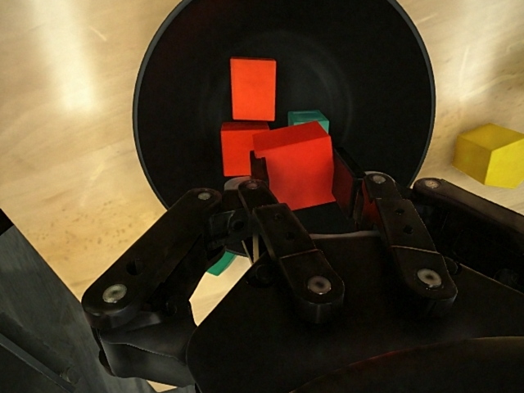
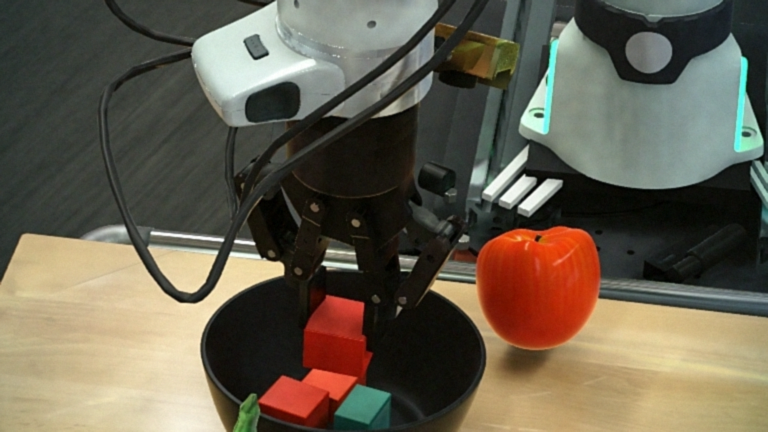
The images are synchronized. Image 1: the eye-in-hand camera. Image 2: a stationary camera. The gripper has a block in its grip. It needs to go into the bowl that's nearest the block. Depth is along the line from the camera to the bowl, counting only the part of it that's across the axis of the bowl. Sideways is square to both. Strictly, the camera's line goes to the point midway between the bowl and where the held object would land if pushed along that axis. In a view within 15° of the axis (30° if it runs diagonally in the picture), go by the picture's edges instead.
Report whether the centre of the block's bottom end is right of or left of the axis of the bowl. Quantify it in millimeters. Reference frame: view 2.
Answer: Left, 1.7 mm

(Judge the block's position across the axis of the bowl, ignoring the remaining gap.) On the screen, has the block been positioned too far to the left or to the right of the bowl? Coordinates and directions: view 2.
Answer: It has been positioned too far to the left.
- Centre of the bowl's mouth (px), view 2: (343, 348)
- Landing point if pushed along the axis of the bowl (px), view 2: (340, 356)
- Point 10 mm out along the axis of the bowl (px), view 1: (288, 147)

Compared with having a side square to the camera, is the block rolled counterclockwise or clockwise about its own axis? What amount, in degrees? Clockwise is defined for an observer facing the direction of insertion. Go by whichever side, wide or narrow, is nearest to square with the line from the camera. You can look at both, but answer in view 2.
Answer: Clockwise, 13°
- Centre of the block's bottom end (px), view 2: (340, 354)
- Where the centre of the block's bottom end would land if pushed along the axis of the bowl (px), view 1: (289, 156)
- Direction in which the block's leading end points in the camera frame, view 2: [-0.05, 0.81, 0.58]
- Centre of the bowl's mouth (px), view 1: (286, 141)
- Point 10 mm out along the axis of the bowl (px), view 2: (344, 334)
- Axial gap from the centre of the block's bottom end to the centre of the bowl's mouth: 1.3 mm
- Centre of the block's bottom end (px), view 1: (290, 156)

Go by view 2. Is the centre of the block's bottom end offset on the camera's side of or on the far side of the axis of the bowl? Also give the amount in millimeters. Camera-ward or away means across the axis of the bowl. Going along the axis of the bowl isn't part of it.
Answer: Camera's side, 8.8 mm

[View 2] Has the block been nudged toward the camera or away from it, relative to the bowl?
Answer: Toward it

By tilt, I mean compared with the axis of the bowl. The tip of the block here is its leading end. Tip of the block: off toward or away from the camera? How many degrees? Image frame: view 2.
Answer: Away, 3°
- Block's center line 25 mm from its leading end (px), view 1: (297, 175)

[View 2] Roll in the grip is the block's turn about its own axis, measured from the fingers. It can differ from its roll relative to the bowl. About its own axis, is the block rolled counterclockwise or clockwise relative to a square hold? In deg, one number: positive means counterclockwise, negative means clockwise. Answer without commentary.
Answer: 12
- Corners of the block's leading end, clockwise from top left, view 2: (318, 330), (378, 341), (362, 379), (302, 367)
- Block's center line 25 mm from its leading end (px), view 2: (341, 321)
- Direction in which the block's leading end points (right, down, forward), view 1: [-0.07, -0.49, 0.87]
